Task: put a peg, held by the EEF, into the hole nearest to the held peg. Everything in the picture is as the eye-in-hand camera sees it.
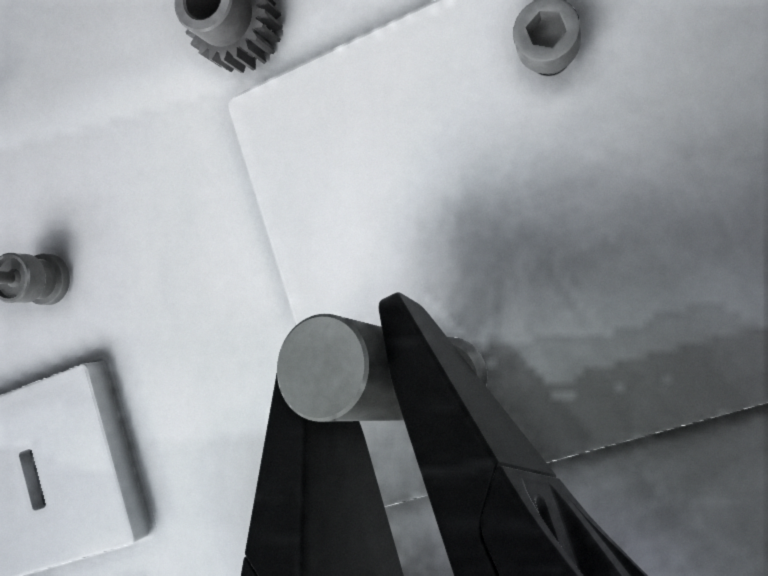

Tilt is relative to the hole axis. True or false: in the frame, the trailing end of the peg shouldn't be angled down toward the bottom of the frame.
False

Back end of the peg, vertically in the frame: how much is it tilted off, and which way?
8°, up

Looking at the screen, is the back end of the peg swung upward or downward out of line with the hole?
upward

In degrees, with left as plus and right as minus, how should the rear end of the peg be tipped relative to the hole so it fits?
-10°

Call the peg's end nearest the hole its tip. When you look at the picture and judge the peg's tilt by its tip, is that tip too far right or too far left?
The tip is too far right.

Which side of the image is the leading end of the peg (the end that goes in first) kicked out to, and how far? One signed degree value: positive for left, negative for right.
-10°
